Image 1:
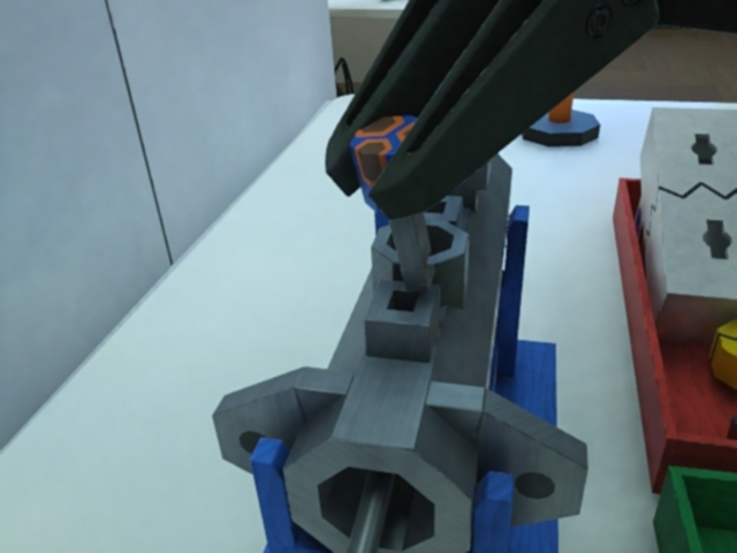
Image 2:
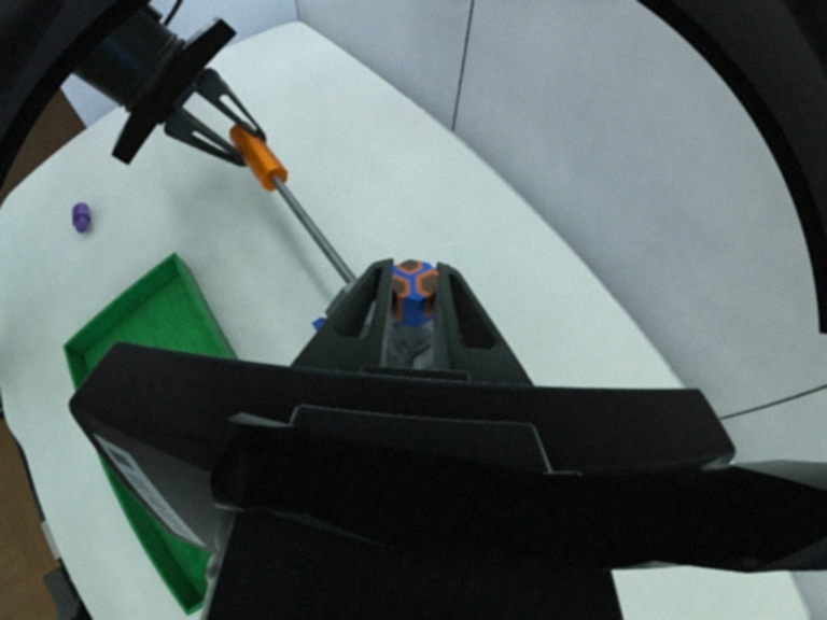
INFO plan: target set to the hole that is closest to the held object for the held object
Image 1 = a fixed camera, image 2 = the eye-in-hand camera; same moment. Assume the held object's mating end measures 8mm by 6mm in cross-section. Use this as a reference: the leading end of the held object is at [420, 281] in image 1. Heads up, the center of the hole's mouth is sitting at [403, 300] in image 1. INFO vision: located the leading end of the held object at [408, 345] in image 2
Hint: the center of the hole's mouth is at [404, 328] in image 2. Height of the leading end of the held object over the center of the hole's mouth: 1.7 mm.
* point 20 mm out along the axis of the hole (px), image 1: [401, 229]
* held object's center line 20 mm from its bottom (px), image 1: [406, 217]
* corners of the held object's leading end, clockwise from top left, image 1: [413, 270], [435, 271], [428, 292], [405, 291]
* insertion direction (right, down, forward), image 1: [0.05, 0.85, 0.53]
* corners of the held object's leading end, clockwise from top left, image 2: [397, 341], [409, 334], [420, 349], [407, 356]
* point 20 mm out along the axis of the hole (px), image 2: [405, 310]
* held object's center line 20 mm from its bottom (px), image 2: [410, 317]
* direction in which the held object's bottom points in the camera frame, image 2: [-0.05, 0.57, 0.82]
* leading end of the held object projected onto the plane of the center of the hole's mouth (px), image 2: [408, 346]
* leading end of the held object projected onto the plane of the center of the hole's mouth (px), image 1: [420, 286]

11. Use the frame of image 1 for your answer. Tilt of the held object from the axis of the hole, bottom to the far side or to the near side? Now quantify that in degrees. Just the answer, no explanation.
8 degrees to the far side

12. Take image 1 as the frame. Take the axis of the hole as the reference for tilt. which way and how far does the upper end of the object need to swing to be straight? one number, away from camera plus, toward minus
+8°

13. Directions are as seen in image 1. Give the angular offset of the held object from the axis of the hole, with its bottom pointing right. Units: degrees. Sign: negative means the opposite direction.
9

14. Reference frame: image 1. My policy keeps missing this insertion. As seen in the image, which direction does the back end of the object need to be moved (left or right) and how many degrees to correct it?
Right, 9 degrees

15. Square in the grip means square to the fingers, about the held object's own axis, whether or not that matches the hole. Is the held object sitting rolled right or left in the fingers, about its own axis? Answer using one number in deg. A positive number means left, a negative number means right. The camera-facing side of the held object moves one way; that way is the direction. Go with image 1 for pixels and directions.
-35

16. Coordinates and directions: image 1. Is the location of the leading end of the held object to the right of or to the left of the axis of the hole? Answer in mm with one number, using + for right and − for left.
4.5

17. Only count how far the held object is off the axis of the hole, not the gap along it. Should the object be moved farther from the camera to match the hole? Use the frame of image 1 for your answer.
No

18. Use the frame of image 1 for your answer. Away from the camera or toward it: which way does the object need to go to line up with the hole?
toward
